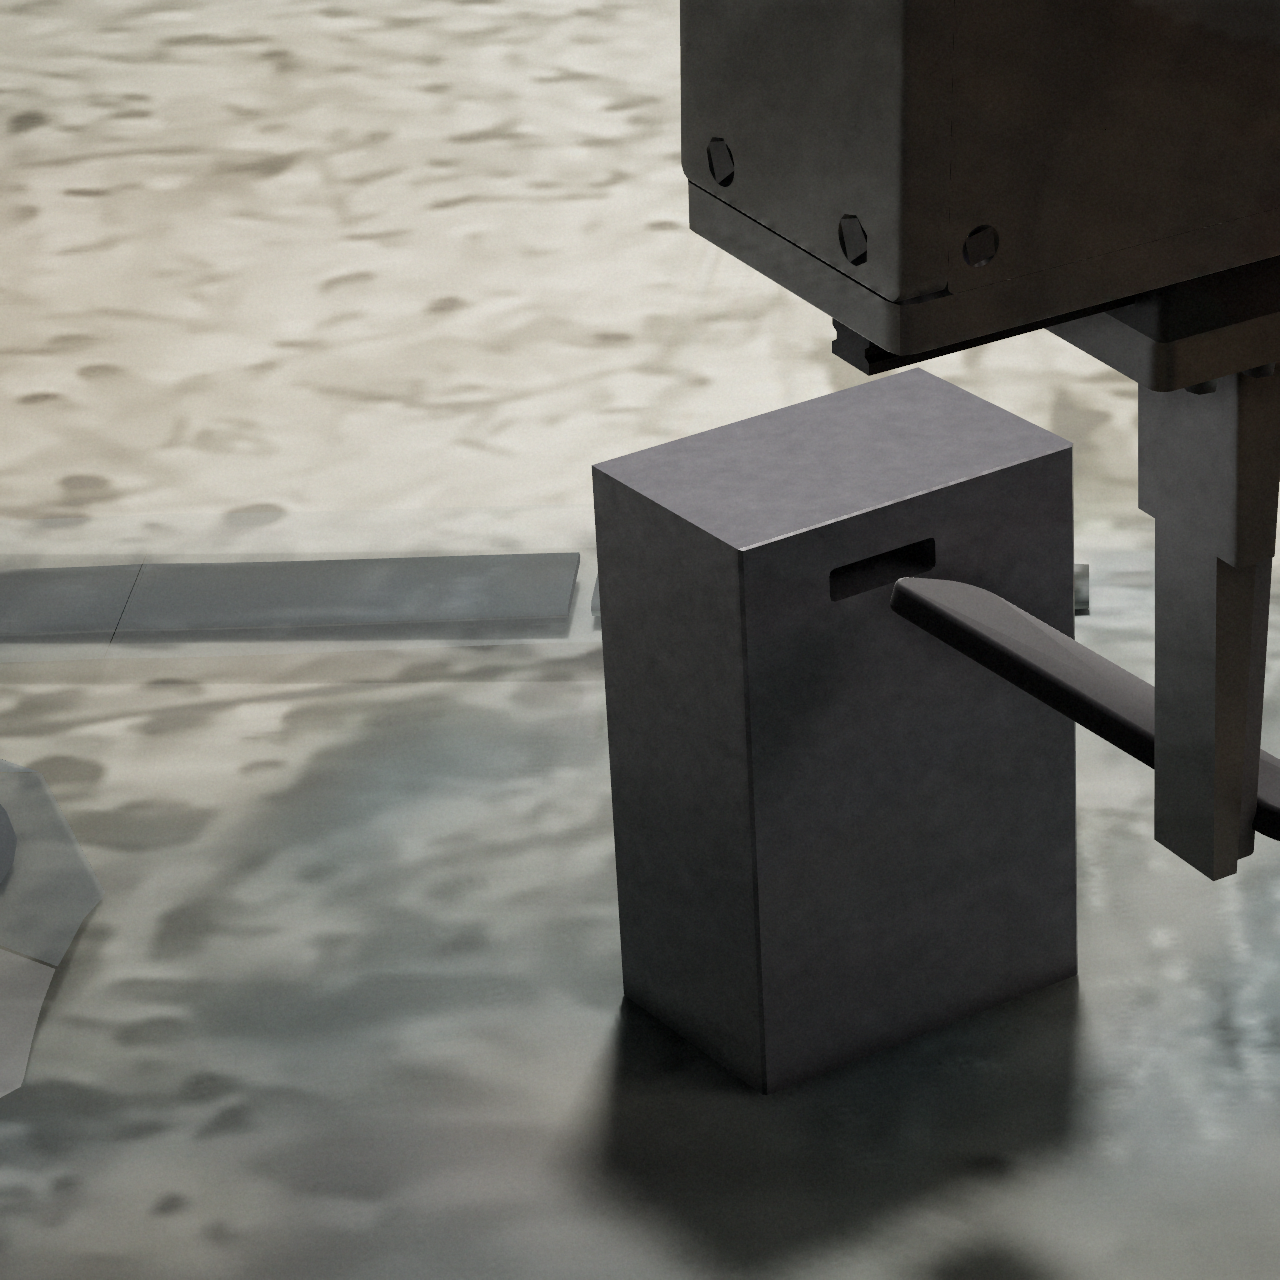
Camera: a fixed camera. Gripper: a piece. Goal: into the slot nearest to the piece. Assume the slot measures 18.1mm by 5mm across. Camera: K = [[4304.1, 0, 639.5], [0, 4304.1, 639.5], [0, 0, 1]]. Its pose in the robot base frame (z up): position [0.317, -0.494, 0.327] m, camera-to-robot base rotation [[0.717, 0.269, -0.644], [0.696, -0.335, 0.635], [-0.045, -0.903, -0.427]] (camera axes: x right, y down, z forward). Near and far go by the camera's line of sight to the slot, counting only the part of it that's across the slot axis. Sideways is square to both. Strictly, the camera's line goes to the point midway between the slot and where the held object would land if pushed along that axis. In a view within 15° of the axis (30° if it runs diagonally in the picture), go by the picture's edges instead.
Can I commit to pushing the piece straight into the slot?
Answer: No. Roll the piece 20° counterclockwise, as seen from its rear end. Then slide it straight in.
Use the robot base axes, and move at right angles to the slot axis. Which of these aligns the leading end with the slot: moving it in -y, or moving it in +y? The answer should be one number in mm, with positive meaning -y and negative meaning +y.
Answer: 0.0
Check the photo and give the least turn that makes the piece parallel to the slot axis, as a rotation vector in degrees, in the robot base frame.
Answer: [0, 0, 2]
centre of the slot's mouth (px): (882, 569)
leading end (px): (924, 590)
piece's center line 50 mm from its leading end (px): (1145, 722)
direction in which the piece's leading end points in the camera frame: [-0.52, -0.35, 0.78]
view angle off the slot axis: 42°
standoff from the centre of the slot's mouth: 9.7 mm
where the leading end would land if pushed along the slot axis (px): (882, 567)
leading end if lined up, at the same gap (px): (924, 592)
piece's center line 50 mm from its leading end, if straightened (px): (1154, 718)
